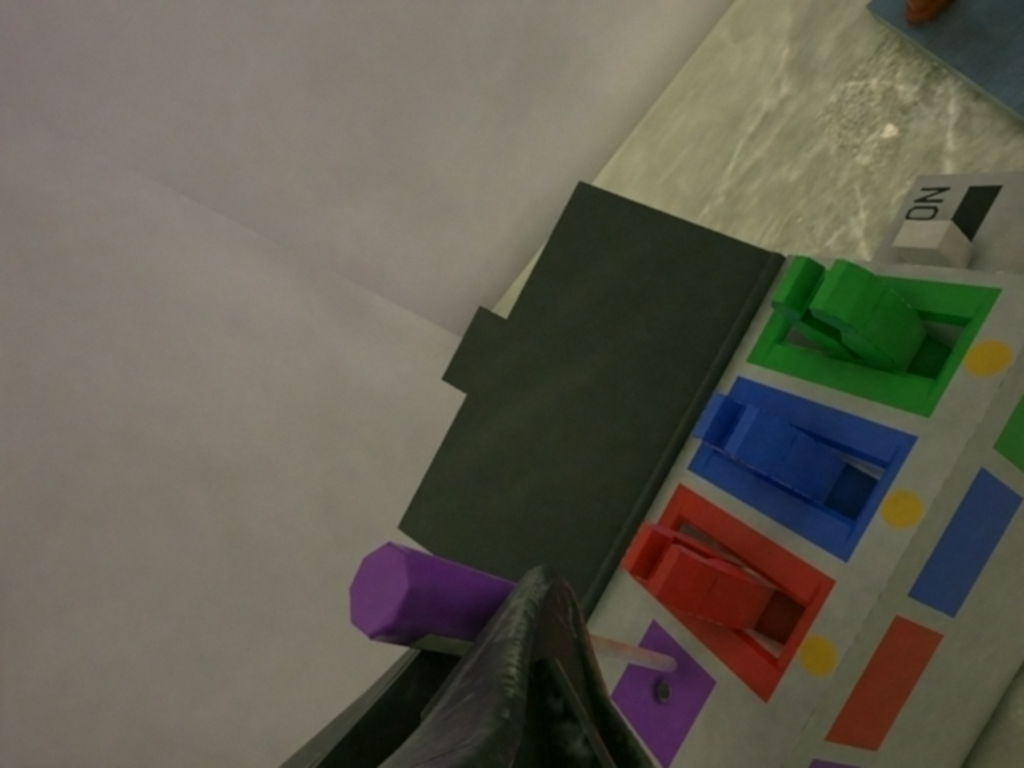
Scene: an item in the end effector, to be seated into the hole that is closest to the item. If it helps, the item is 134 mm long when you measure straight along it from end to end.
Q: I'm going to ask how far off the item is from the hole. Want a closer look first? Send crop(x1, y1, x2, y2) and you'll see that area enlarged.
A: crop(570, 600, 710, 740)
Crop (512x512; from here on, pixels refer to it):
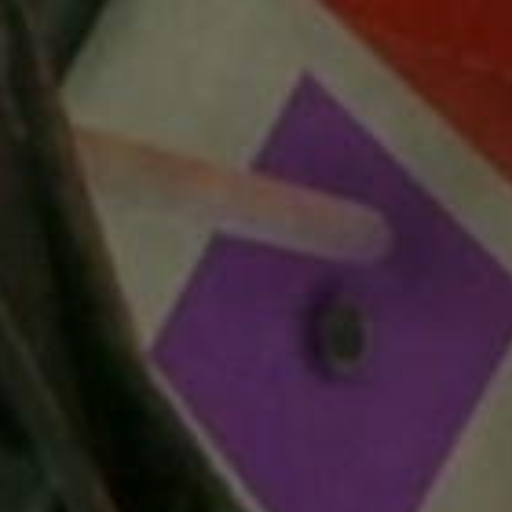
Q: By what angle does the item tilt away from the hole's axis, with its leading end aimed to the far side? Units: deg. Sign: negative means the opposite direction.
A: 16
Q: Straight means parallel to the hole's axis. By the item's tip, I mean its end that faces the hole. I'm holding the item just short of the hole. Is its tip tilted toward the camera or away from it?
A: Away from the camera.
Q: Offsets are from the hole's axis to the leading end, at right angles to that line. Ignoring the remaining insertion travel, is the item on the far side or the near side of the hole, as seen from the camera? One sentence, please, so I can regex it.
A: It is on the near side.
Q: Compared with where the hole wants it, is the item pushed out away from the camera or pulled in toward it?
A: Pulled in
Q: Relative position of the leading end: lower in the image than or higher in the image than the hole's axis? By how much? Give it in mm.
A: higher, 8.7 mm
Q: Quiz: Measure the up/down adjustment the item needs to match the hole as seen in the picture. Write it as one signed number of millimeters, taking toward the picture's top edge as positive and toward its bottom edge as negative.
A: -8.7 mm
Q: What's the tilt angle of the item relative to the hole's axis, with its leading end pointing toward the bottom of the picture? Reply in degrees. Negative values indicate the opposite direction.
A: 0
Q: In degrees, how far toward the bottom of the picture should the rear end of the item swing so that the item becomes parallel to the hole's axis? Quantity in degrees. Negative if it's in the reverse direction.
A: 0
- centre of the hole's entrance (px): (326, 330)
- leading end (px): (380, 240)
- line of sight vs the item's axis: 24°
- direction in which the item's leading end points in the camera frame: [0.60, 0.43, 0.68]
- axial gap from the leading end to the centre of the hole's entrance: 3.2 mm
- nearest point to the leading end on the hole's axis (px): (303, 324)
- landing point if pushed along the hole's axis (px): (403, 246)
